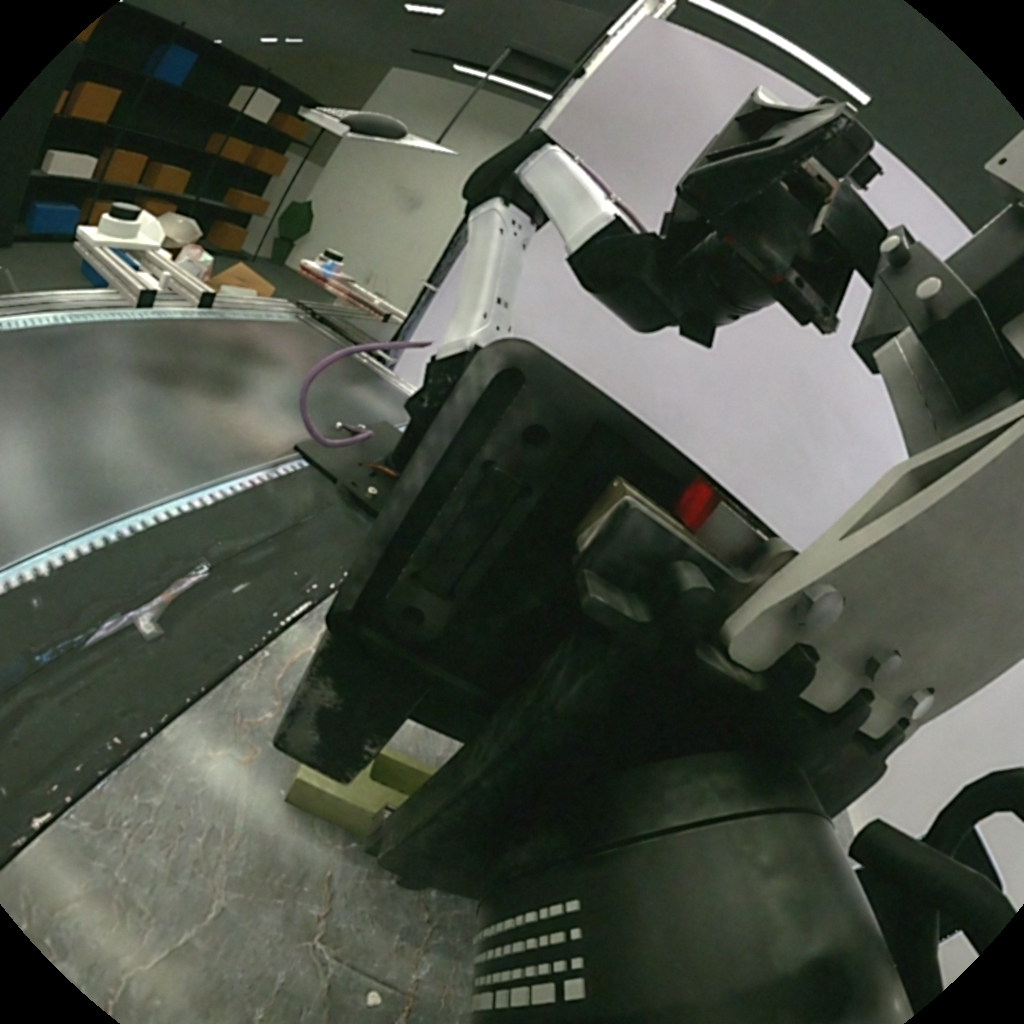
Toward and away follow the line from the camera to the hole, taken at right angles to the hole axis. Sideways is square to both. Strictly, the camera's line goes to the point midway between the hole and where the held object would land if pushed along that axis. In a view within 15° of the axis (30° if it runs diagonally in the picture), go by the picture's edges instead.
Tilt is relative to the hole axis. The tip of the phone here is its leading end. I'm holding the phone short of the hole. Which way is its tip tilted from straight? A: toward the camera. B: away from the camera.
B

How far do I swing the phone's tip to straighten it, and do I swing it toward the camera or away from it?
7°, toward the camera

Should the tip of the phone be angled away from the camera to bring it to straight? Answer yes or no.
no

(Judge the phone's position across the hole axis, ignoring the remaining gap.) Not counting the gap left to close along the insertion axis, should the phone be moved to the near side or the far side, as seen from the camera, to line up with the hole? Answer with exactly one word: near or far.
near

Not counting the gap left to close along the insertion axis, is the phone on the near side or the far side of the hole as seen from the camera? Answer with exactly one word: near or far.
far

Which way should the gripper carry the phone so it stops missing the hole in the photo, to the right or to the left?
It should carry it to the right.

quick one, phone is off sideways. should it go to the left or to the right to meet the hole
to the right

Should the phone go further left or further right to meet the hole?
right
